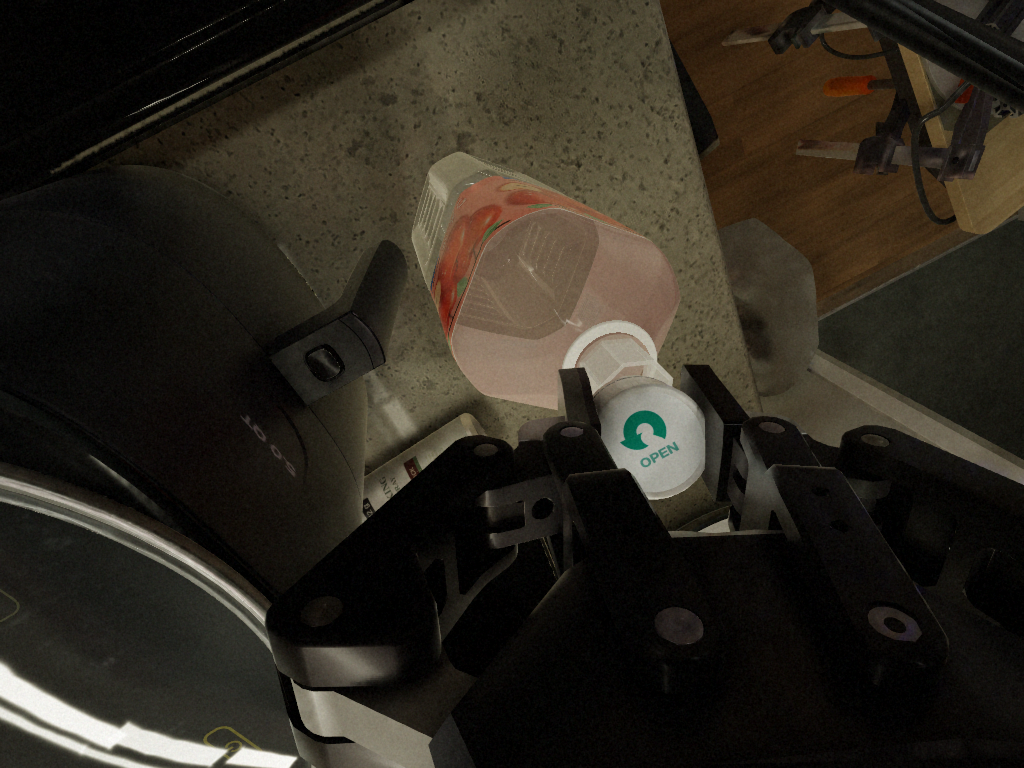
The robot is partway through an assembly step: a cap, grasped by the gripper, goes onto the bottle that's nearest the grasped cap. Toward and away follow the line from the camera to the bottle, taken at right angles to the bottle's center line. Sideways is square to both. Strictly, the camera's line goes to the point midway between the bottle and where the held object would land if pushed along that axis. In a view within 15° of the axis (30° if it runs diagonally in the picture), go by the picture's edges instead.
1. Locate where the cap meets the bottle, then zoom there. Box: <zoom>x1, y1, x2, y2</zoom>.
<zoom>510, 380, 710, 580</zoom>
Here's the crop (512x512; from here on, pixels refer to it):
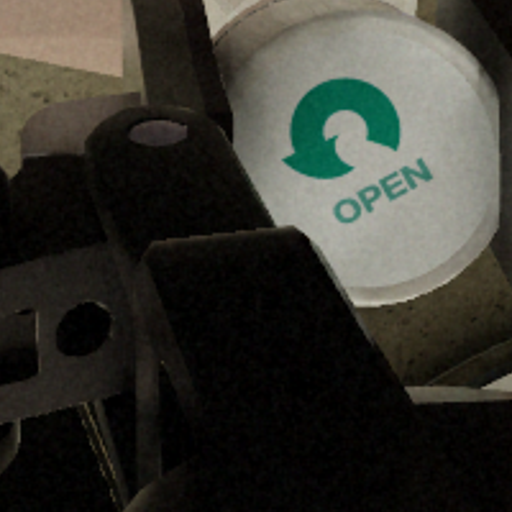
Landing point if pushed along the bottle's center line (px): (286, 87)
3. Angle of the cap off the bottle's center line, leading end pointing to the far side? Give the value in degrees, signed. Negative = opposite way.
25
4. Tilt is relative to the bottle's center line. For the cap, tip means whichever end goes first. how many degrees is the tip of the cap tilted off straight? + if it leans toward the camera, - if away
-25°
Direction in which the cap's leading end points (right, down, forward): [0.03, -0.10, 0.99]
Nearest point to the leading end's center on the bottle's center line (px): (354, 81)
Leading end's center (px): (318, 126)
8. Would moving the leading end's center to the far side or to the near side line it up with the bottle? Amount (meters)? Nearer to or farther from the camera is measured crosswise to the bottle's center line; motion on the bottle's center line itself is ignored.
0.0017 m to the near side
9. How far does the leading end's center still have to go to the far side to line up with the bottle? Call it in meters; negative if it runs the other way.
-0.0017
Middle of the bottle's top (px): (320, 44)
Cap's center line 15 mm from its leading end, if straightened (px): (378, 199)
